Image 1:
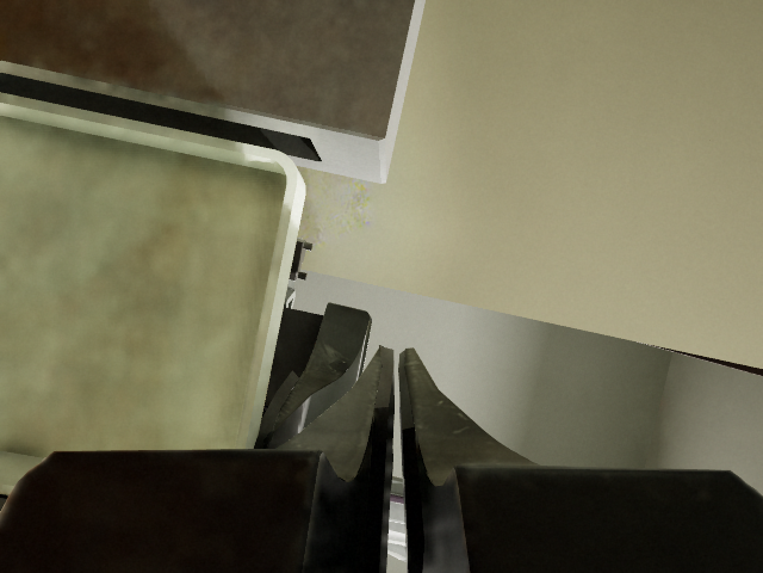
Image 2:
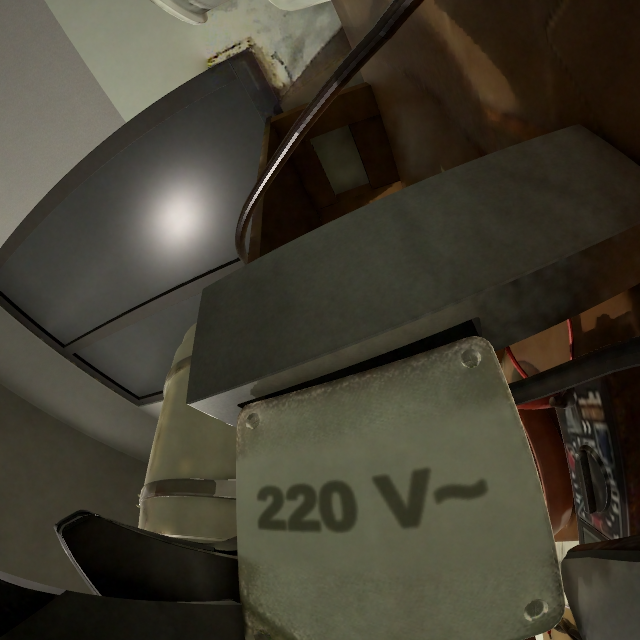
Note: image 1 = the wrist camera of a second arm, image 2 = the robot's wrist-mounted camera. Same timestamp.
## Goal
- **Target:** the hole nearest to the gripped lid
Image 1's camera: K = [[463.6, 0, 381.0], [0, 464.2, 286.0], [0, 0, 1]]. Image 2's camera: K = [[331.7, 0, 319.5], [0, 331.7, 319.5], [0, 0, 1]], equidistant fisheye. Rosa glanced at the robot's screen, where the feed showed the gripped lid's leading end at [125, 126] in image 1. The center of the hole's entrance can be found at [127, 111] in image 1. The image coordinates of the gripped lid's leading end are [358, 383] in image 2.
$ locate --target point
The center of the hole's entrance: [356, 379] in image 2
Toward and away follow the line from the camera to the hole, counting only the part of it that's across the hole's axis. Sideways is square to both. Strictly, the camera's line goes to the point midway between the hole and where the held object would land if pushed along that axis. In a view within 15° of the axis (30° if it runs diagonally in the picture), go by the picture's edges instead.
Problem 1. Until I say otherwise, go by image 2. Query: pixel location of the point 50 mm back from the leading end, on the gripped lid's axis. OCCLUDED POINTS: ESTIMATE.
[384, 552]
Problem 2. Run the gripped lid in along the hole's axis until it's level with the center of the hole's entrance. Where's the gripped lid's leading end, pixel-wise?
[357, 375]
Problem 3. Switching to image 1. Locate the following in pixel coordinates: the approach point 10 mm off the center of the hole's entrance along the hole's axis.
[117, 157]
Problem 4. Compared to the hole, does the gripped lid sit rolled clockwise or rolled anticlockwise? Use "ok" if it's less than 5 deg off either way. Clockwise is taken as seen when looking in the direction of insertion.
ok
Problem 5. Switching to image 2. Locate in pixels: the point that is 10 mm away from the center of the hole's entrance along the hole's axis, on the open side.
[361, 408]
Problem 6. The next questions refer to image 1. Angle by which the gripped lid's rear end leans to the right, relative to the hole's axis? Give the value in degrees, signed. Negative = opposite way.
1
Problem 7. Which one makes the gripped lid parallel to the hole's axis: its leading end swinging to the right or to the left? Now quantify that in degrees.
Right, 1 deg
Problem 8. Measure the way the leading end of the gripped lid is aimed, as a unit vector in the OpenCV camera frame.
[0.19, -0.98, -0.01]
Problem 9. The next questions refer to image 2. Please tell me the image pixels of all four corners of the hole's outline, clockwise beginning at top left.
[235, 404], [479, 315], [483, 345], [265, 420]
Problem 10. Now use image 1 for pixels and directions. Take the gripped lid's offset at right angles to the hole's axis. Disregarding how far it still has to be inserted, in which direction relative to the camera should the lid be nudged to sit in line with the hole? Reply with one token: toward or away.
toward
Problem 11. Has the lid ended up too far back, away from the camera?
Yes
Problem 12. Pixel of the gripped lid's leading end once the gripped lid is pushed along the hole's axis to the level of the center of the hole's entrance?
[128, 113]
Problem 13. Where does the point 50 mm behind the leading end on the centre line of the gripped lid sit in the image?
[81, 351]
